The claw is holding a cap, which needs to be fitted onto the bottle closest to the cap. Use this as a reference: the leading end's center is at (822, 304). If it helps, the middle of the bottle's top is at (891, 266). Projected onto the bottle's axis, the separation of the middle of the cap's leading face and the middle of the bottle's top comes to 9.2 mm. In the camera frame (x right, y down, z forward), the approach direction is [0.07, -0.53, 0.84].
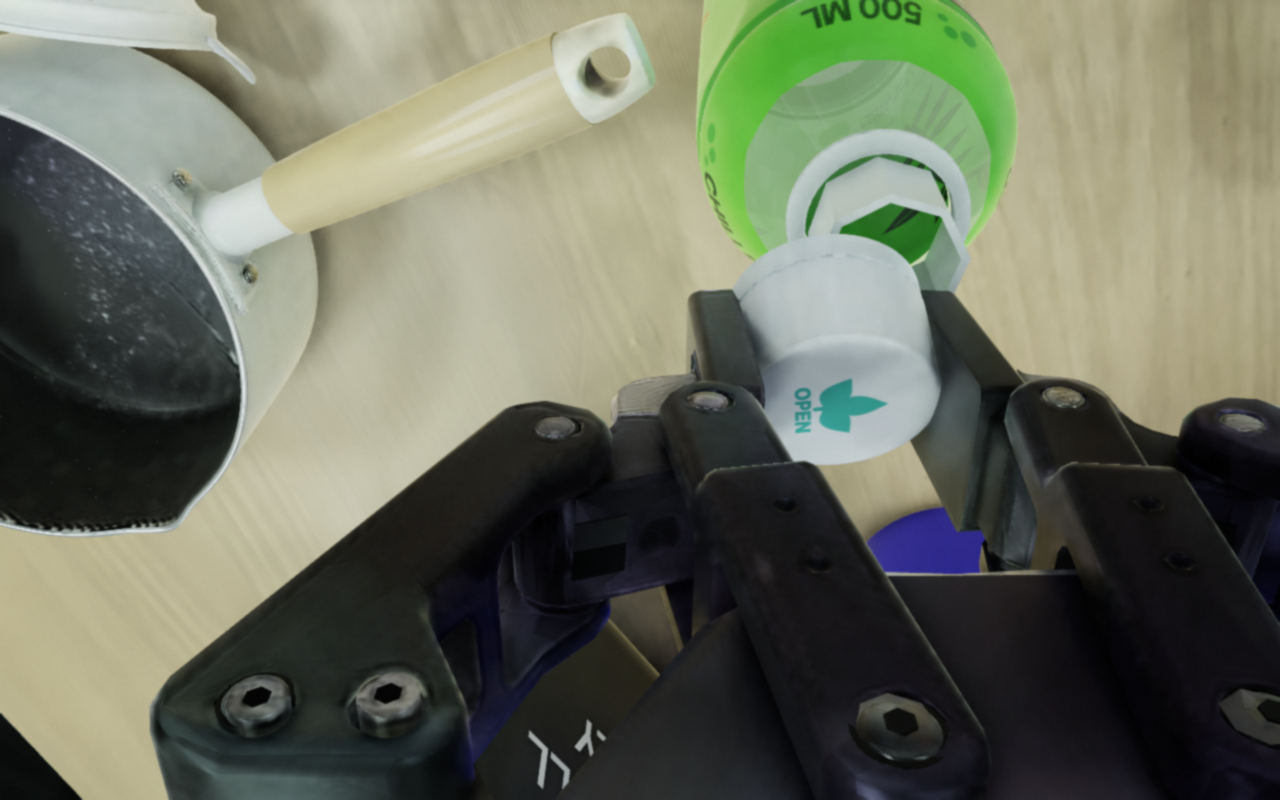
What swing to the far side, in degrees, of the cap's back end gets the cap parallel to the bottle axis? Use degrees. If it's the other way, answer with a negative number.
-18.9

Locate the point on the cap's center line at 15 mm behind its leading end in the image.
(833, 377)

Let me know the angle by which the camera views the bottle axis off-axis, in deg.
26.5

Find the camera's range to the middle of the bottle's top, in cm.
17.7 cm

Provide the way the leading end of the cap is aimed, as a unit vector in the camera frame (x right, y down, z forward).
[0.00, -0.78, 0.63]

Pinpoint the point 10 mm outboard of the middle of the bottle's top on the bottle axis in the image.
(899, 293)

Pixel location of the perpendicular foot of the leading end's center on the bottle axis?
(899, 291)

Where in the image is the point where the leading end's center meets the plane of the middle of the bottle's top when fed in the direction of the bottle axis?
(818, 278)
